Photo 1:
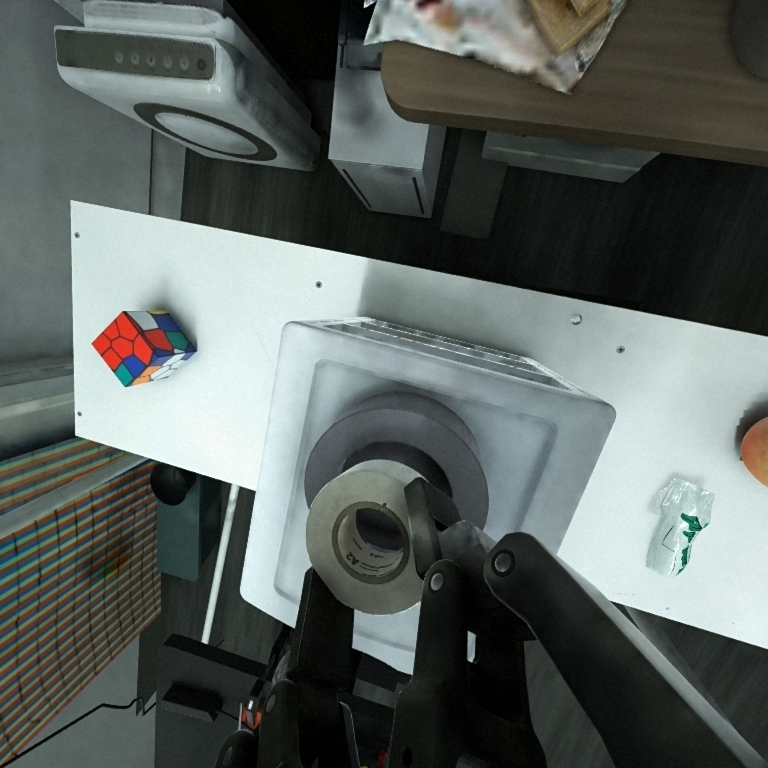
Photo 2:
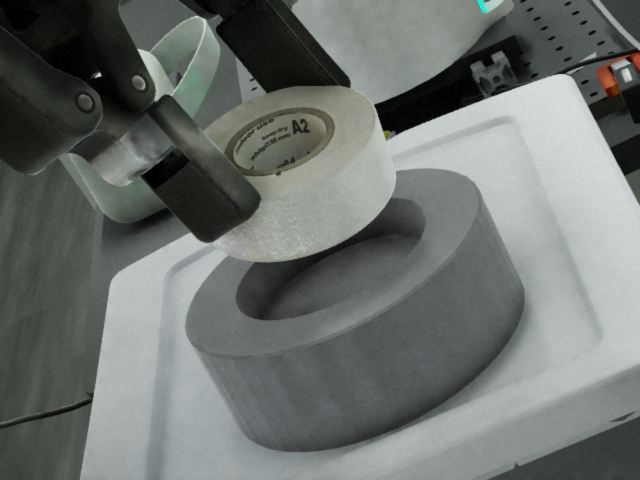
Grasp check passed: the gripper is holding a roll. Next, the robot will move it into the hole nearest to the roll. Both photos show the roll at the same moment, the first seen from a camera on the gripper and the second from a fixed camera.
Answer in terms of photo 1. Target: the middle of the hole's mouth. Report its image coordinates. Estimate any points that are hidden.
(391, 497)
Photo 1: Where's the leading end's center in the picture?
(383, 522)
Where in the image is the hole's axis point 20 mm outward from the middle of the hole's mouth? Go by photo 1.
(383, 522)
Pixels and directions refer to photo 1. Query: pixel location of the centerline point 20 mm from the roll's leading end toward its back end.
(369, 542)
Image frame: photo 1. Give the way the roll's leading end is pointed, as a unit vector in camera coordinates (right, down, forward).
[0.27, 0.00, 0.96]
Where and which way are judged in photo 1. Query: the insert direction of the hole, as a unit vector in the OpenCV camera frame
[0.19, -0.21, 0.96]
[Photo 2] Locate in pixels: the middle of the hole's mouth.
(329, 256)
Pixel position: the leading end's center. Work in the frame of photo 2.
(300, 199)
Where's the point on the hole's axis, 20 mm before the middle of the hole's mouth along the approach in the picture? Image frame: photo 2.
(299, 197)
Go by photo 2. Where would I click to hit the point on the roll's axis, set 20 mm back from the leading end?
(278, 140)
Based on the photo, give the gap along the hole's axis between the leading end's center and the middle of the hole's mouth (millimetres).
19 mm
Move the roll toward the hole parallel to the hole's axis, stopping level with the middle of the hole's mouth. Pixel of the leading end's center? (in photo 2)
(329, 255)
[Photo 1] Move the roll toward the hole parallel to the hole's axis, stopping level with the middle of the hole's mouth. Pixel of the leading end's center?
(391, 499)
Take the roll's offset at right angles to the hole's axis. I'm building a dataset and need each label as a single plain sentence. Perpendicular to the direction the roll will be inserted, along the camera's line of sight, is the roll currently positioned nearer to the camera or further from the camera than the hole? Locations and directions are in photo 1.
It is positioned further from the camera.
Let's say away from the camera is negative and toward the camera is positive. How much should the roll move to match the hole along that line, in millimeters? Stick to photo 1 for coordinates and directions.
+1 mm
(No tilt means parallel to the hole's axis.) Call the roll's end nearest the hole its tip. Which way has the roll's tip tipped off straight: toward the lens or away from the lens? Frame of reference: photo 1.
Away from the lens, by 10°.
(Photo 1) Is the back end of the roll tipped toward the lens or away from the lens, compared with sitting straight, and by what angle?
Toward the lens, 10°
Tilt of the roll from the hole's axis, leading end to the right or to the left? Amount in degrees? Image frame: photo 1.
Right, 8°
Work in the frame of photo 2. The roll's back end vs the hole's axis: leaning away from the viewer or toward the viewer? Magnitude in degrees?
Toward, 11°
